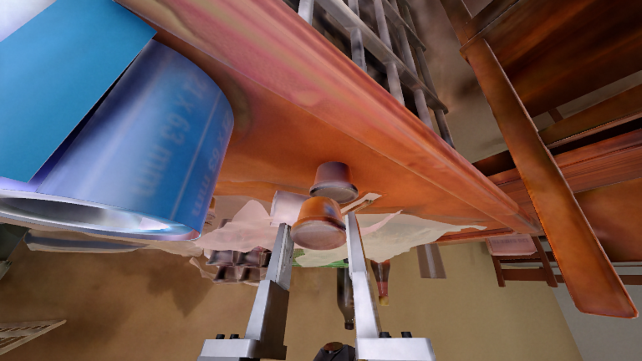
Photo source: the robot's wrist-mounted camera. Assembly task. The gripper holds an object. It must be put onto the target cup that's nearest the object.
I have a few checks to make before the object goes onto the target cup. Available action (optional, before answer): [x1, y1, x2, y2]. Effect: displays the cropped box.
[260, 150, 390, 280]
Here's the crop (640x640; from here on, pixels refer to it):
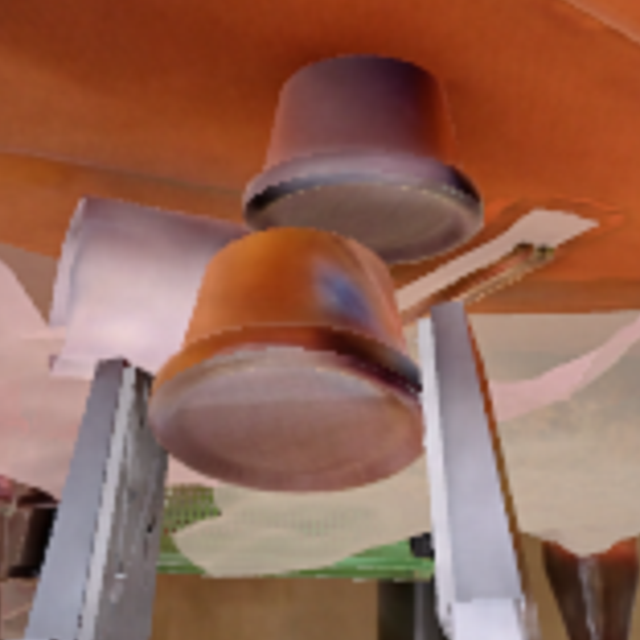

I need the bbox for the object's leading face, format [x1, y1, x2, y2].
[203, 223, 391, 335]

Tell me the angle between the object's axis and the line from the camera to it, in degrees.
54

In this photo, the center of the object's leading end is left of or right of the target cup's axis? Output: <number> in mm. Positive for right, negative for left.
-10.6

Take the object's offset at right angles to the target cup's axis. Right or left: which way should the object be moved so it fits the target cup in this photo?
right

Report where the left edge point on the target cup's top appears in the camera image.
(241, 225)

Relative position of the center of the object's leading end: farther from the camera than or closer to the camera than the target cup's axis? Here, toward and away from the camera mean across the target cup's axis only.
closer

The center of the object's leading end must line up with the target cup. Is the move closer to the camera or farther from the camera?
farther

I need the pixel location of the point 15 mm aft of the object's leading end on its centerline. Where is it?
(294, 366)

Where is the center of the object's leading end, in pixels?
(297, 283)

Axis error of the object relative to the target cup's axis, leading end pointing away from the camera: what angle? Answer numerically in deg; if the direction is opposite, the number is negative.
+17

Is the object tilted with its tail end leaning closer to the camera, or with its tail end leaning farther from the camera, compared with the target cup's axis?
closer

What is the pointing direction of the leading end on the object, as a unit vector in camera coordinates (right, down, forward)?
[0.03, -0.72, 0.69]

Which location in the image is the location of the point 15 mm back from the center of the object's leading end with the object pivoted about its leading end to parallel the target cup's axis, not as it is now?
(294, 377)

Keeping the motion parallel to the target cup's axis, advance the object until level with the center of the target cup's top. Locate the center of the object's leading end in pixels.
(299, 212)

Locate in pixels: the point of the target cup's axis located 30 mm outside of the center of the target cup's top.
(362, 406)

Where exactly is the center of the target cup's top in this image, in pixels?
(362, 227)

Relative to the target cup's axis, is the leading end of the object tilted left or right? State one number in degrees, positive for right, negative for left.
0

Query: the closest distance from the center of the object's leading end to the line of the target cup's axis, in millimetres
12.1
